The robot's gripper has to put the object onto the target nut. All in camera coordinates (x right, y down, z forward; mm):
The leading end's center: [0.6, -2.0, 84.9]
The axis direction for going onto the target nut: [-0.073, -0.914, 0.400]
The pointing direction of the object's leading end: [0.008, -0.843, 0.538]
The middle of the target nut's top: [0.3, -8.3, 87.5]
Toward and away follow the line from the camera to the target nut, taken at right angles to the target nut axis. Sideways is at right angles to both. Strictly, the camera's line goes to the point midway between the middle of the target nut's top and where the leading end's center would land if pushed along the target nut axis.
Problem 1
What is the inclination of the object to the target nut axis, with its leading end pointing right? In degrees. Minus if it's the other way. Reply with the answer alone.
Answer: 4
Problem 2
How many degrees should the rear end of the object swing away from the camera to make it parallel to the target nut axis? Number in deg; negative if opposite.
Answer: 9
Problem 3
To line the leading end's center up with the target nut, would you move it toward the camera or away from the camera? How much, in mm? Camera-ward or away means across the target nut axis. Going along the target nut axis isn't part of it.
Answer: 0 mm
